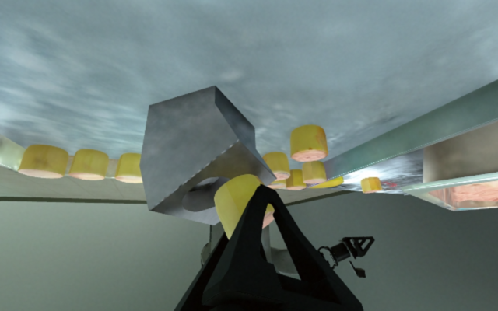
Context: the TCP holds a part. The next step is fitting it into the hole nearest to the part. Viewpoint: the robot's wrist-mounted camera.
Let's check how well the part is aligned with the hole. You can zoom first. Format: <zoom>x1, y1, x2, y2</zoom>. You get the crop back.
<zoom>150, 100, 300, 250</zoom>
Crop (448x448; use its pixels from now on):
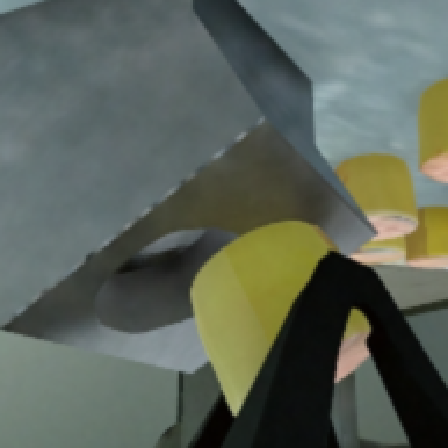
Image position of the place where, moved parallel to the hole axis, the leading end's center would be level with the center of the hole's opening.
(246, 245)
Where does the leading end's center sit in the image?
(253, 257)
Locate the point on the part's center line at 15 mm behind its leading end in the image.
(280, 311)
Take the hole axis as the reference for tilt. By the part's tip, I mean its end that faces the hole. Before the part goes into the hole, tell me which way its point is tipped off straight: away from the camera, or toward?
Toward
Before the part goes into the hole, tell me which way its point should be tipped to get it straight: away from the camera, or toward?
Away
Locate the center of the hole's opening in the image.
(173, 283)
